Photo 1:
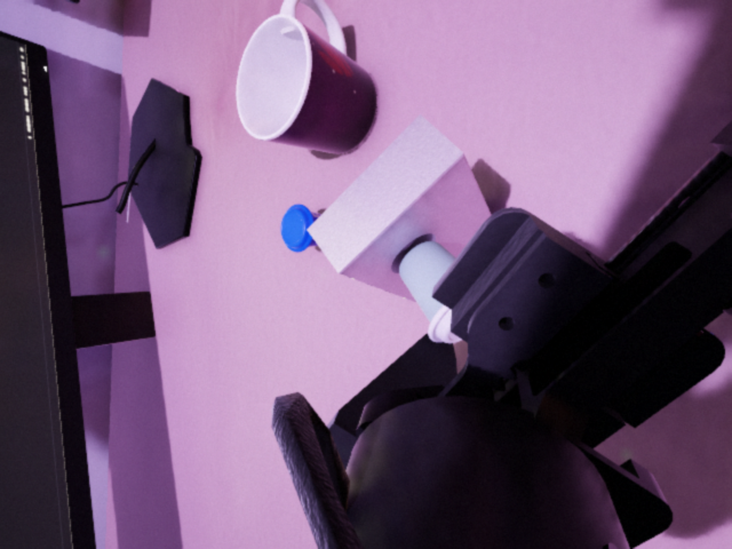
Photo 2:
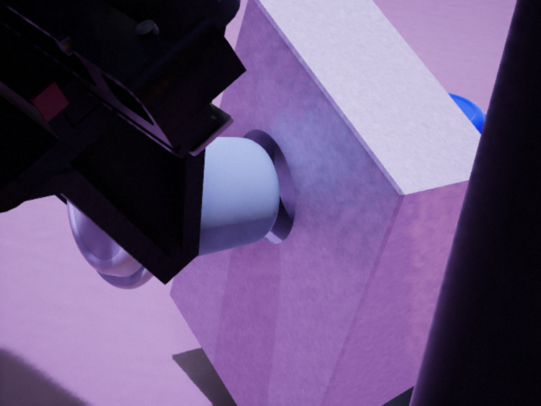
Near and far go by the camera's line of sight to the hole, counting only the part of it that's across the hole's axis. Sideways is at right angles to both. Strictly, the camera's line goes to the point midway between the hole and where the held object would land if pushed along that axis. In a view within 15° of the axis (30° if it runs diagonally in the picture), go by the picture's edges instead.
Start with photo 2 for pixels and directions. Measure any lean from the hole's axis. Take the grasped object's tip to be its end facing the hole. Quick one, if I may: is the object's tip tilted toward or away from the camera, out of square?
Away

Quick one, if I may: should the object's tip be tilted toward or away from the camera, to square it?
Toward

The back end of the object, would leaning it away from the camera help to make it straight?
Yes

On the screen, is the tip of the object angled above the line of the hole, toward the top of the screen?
No
